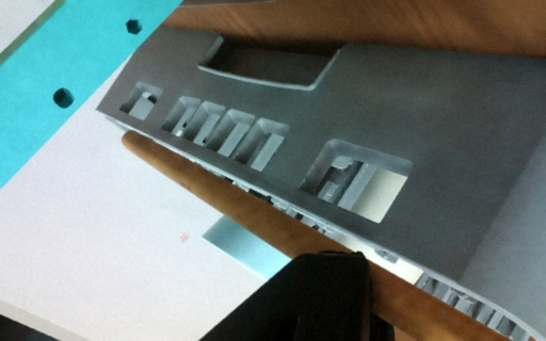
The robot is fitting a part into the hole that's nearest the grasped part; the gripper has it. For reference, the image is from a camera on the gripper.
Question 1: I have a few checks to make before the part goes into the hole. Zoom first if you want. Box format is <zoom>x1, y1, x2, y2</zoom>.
<zoom>10, 10, 190, 190</zoom>
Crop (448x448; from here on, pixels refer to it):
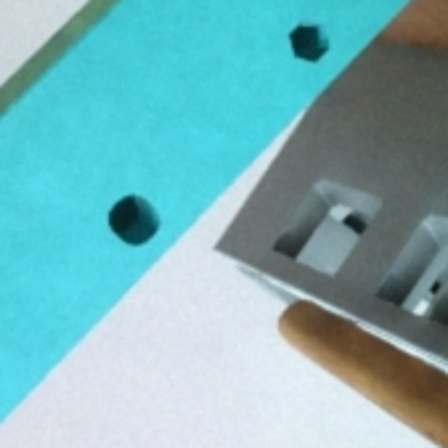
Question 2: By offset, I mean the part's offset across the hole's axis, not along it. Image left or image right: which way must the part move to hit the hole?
Image right
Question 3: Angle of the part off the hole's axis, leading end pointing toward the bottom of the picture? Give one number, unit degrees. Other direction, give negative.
-1
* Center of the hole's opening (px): [134, 220]
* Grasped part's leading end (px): [301, 324]
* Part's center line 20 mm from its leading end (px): [350, 354]
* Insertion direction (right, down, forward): [-0.52, -0.21, 0.82]
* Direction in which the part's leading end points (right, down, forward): [-0.51, -0.23, 0.83]
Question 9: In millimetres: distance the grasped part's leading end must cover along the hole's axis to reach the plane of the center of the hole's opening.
Can't tell exactly when looking along the axis: about 112 to 146 mm. A look from the side would settle it.
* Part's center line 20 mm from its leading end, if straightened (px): [352, 351]
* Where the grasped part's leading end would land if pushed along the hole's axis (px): [107, 222]
